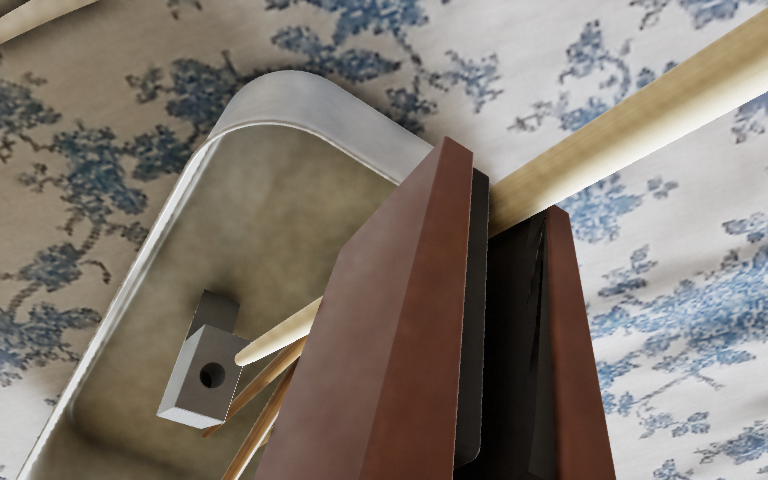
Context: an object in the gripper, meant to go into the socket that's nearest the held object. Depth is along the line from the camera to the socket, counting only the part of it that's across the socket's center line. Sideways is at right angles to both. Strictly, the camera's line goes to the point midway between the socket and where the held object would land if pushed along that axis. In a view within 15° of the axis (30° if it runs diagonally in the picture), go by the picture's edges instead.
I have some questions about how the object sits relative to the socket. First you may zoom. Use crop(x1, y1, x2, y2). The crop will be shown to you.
crop(170, 330, 280, 440)
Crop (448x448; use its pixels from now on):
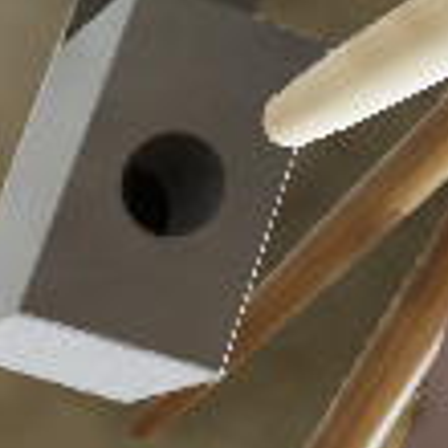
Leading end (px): (286, 121)
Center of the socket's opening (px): (174, 184)
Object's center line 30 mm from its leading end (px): (420, 42)
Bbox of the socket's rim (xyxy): [121, 132, 225, 236]
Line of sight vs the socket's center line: 15°
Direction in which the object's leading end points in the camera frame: [-0.47, 0.33, 0.82]
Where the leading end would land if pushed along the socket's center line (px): (210, 163)
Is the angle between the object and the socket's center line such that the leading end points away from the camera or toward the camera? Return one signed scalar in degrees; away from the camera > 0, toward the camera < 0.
+1
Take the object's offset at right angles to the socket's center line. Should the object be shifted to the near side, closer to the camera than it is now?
Yes
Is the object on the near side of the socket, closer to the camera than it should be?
No
